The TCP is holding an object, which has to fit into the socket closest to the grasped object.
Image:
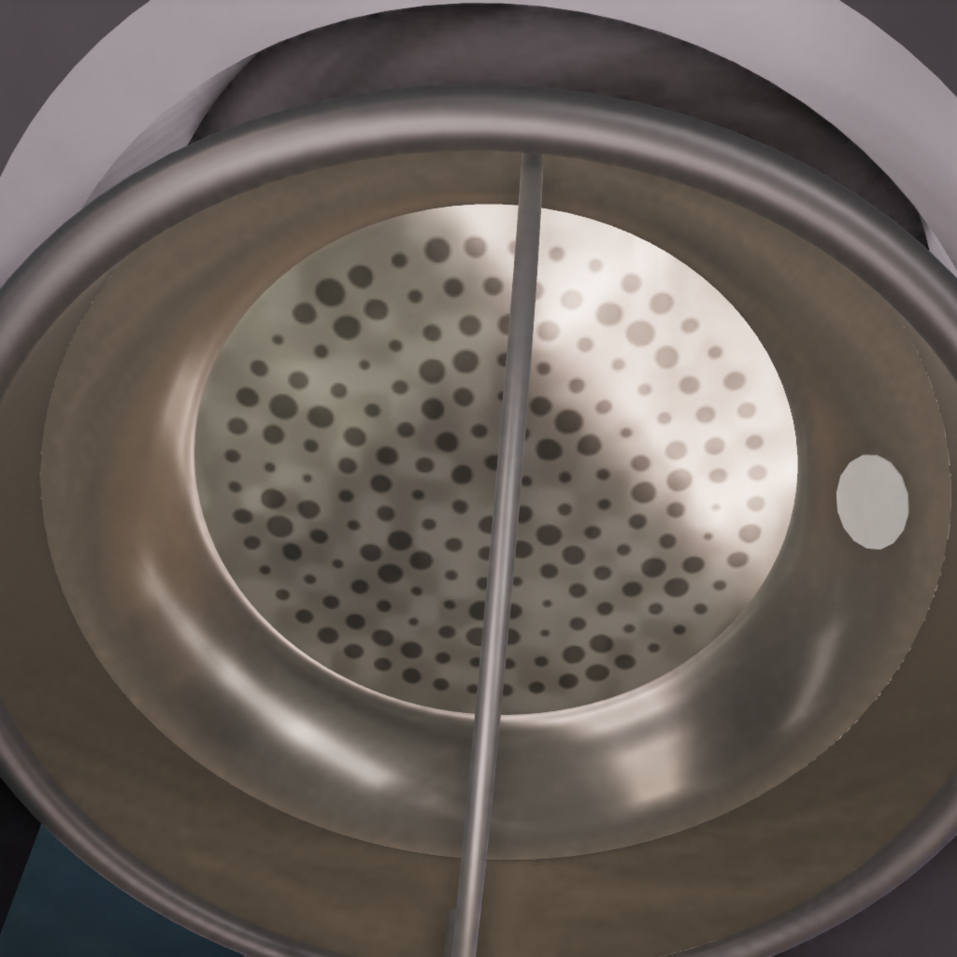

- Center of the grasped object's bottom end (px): [492, 489]
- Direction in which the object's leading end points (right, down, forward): [0.04, -0.54, 0.84]
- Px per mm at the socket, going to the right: 16.7
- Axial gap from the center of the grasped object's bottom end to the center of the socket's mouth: 2.3 mm
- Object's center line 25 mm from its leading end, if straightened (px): [403, 834]
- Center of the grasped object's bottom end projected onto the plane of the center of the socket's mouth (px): [497, 467]
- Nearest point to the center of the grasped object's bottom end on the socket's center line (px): [485, 536]
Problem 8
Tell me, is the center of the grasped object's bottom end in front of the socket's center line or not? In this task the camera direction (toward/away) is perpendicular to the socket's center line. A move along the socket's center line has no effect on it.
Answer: Yes
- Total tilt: 6 deg
